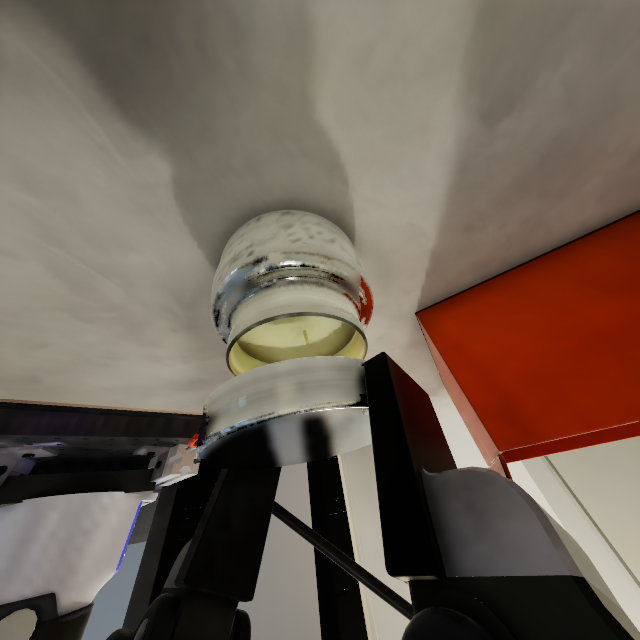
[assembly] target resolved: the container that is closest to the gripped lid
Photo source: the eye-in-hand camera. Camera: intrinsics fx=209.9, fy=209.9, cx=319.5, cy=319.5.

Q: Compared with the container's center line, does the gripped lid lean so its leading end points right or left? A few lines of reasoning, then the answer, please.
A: Leading end at (303, 404)
10 mm back along its center line: (307, 435)
If it were straight, that would be at (306, 435)
The difference has a component of 0.9 px right
At about 3.1 px/mm, that's 0.9 / 3.1 = 0.3 mm
Its tail end leans asin(0.3 / 10) = 2° that way, so its leading end points left
Answer: Left
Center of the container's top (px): (300, 362)
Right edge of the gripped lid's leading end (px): (387, 390)
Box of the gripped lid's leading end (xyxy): [203, 354, 389, 433]
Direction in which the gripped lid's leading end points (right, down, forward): [-0.17, -0.73, 0.66]
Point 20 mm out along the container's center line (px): (304, 410)
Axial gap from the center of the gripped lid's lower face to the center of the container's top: 18.9 mm
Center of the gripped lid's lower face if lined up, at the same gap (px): (304, 406)
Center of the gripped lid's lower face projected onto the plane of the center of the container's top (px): (299, 359)
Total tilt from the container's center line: 2°
